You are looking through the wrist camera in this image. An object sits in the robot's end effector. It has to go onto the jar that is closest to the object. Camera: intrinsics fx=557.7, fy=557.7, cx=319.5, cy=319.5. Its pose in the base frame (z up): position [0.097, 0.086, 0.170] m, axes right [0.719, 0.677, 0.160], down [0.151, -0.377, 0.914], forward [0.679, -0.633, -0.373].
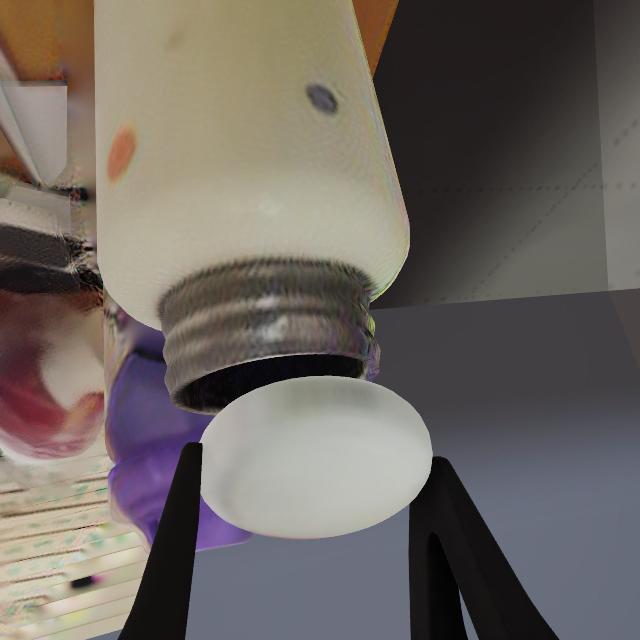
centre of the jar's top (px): (277, 387)
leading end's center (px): (312, 435)
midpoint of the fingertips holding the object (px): (316, 458)
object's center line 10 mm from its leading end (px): (315, 475)
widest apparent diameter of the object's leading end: 203 px
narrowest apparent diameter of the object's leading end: 114 px
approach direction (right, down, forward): [-0.16, -0.91, 0.37]
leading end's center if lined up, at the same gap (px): (284, 436)
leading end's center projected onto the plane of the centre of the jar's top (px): (304, 387)
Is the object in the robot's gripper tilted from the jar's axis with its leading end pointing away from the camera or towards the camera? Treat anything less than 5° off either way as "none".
away
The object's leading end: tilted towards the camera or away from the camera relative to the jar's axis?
away
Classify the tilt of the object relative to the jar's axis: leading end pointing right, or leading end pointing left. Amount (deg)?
3° right
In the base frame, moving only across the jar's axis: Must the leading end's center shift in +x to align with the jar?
no
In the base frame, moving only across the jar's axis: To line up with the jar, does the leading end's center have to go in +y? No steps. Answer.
no
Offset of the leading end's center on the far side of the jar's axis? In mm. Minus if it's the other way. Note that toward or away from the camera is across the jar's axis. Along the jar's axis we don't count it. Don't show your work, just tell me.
3
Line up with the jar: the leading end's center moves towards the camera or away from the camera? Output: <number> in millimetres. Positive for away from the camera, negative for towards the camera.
-3
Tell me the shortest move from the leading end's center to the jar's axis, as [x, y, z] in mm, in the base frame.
[-6.6, -1.9, 0.0]
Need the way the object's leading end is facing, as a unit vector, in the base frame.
[0.30, -0.24, -0.92]
